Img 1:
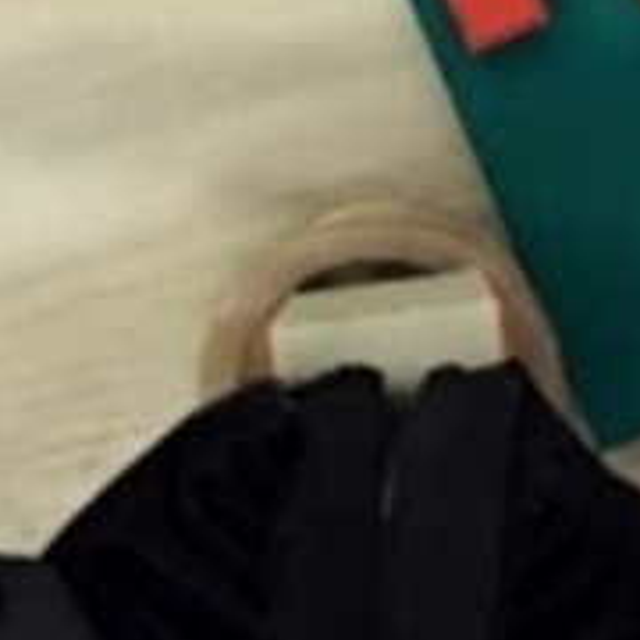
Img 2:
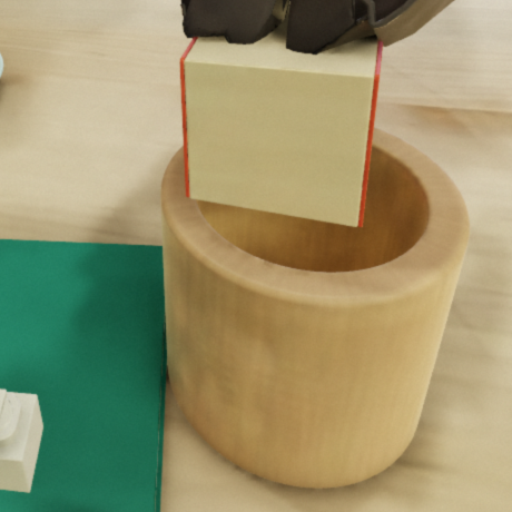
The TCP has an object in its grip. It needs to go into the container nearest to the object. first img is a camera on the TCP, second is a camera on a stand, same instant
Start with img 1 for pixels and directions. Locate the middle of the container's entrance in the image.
x=378, y=401
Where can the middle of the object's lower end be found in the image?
x=398, y=377
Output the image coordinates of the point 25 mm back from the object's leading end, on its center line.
x=398, y=418
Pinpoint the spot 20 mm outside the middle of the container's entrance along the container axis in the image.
x=369, y=431
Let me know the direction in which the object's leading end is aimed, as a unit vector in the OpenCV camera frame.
[0.06, 0.01, 1.00]
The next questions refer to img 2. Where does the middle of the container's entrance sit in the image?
x=305, y=188
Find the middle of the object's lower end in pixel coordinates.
x=282, y=166
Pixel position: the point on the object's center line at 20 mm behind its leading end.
x=285, y=74
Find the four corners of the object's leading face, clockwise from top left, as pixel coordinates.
x=221, y=118, x=371, y=136, x=362, y=229, x=185, y=198
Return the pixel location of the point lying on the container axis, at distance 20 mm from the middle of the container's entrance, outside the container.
x=314, y=105
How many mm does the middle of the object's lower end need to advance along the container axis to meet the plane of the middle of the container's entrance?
8.3 mm
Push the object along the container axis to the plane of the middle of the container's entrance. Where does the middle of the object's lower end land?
x=279, y=199
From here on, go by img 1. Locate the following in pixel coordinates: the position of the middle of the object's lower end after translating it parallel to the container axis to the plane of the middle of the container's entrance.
x=401, y=367
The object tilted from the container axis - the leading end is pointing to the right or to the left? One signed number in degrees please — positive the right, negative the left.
-2
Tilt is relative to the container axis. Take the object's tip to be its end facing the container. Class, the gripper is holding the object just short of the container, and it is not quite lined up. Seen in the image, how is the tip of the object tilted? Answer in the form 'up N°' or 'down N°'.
up 2°
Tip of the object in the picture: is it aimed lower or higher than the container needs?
higher
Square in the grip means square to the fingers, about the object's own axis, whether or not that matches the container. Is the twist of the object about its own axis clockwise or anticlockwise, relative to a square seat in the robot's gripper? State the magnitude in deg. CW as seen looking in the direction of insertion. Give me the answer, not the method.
Anticlockwise, 10 degrees
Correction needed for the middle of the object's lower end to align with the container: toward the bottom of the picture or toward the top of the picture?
Down
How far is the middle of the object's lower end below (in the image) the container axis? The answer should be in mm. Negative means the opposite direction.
-5.6
